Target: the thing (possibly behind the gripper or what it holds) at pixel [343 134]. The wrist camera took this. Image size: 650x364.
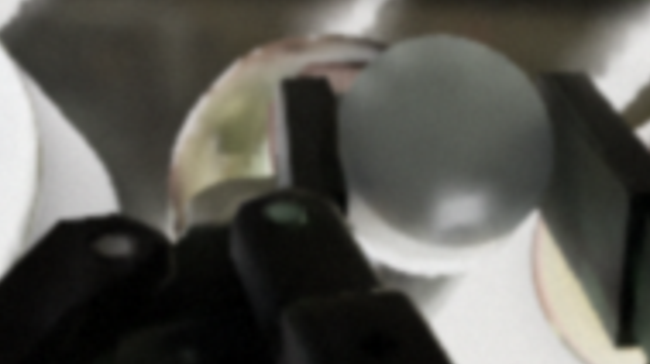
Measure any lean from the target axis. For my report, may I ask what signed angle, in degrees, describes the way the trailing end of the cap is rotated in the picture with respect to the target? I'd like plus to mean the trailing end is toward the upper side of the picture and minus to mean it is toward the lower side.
+4°
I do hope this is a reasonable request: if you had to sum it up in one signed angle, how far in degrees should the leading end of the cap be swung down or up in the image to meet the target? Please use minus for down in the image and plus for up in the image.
+4°
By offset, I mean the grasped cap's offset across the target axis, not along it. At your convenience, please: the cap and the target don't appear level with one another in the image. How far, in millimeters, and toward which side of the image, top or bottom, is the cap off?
Toward the bottom, 6.9 mm
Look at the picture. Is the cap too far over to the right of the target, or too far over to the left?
right
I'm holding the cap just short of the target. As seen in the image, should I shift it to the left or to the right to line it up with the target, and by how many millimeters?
To the left, 11.9 mm
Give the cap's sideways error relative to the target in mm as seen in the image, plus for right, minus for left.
+11.9 mm
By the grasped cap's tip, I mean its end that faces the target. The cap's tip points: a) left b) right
a
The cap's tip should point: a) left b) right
b
